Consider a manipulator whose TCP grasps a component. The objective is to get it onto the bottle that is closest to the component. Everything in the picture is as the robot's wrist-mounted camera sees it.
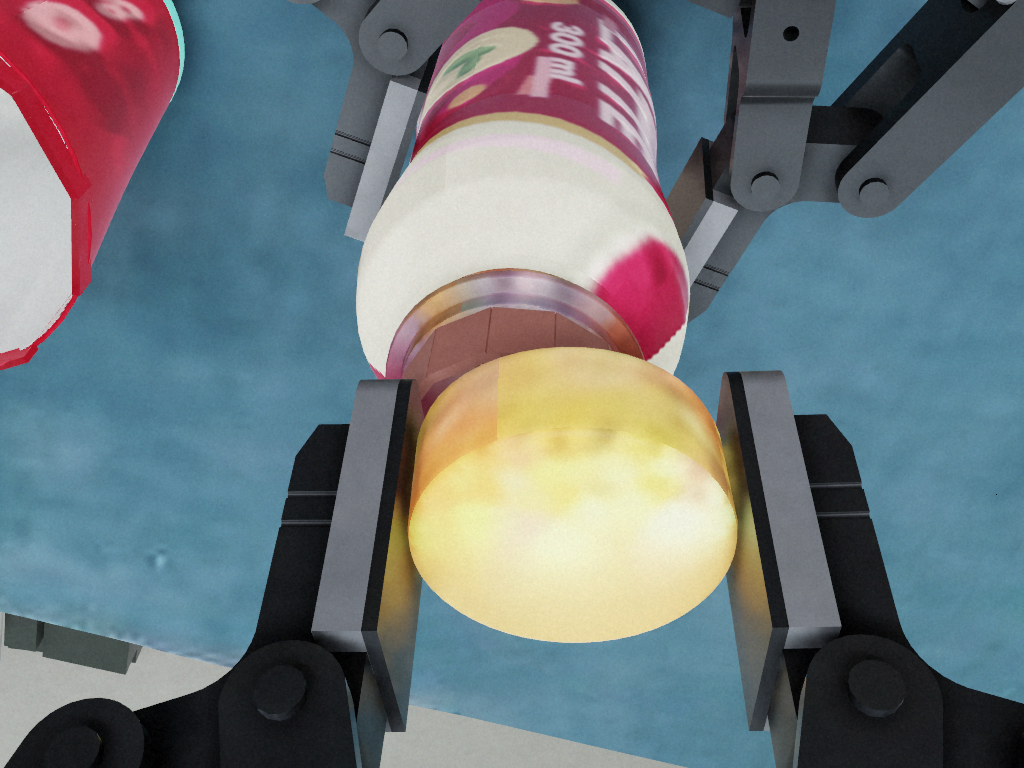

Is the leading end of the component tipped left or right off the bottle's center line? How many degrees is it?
0°

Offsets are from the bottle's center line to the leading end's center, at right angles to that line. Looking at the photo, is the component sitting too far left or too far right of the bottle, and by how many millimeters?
Too far right, 7.0 mm

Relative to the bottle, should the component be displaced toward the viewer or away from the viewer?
Away from the viewer

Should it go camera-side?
No.

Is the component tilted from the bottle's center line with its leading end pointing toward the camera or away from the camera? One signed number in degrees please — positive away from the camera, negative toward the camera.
-7

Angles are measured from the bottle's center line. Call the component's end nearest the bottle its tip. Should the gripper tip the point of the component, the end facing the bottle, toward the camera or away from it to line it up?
Away from it
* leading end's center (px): (566,455)
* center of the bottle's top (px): (512,456)
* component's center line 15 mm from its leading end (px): (568,544)
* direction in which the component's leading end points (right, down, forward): [0.03, -0.64, 0.77]
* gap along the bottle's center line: 4.5 mm
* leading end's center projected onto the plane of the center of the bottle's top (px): (566,435)
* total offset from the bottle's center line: 7.9 mm
